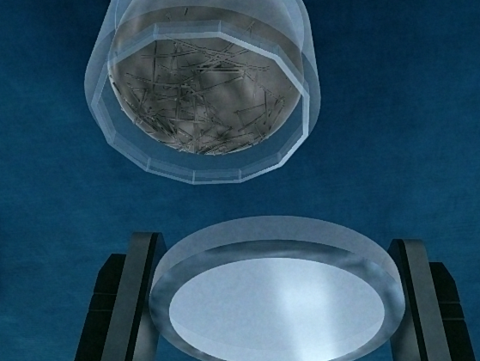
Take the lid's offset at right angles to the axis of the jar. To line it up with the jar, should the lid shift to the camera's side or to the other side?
the camera's side
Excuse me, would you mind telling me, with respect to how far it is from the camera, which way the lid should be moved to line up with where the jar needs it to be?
Nearer the camera
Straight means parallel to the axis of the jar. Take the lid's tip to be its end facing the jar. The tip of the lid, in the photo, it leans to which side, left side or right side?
right
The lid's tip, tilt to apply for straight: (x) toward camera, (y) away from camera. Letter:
x
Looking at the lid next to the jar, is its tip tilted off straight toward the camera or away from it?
Its tip is tilted off away from the camera.
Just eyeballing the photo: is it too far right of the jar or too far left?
It's too far right.
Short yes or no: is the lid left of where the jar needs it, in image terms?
No
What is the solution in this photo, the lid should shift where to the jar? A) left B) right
A
